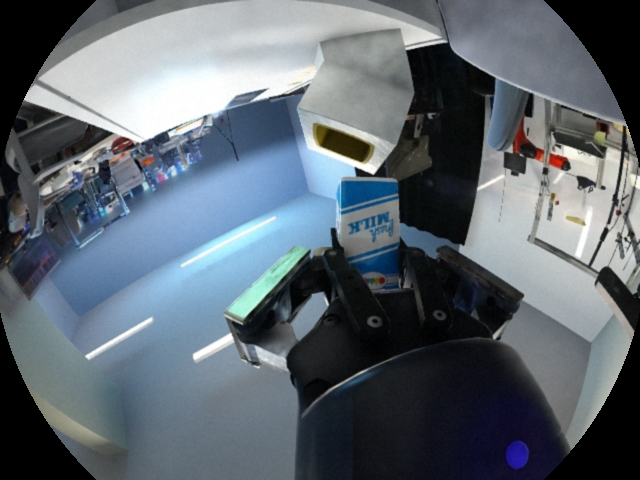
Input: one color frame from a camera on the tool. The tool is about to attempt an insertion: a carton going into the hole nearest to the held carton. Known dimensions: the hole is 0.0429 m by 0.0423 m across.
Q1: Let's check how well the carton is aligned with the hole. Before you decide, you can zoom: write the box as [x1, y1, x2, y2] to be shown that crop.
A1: [250, 80, 470, 300]
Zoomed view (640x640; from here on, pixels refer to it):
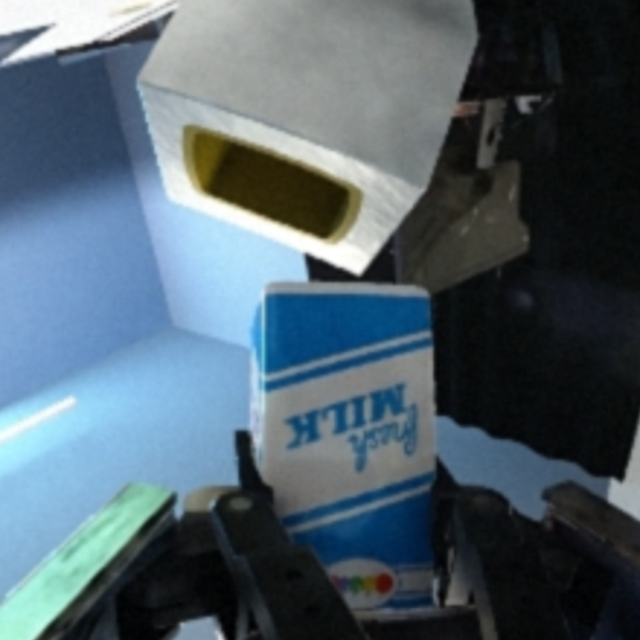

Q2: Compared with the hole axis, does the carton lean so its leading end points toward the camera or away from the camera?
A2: Away

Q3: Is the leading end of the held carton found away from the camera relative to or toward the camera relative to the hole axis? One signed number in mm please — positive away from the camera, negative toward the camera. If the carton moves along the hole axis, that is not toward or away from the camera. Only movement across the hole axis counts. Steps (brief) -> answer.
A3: Leading end at (332, 303), hole at (268, 189)
Gap along the axis ≈ 22.8 mm
Pushed straight in, it lands at (363, 225)
Its miss has a component of 4.0 px toward the camera
Scale that way ≈ 1.41 px/mm
Offset = 4.0 / 1.41 = 2.8 mm
Final answer: -2.8

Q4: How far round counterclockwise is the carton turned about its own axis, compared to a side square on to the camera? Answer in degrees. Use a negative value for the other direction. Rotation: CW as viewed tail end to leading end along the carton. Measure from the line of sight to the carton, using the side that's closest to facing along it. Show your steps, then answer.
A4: Across its leading end, its midline runs from (256, 301) to (405, 305)
Square to the camera, that would run from (256, 305) to (408, 302)
So it's rolled about 11° clockwise
Final answer: -11

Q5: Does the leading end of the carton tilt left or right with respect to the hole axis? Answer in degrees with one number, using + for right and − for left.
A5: -23
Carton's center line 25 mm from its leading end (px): (335, 402)
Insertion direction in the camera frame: [0.39, -0.92, -0.04]
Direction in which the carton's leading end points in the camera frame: [0.00, -1.00, 0.01]
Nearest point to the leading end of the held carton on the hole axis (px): (235, 265)
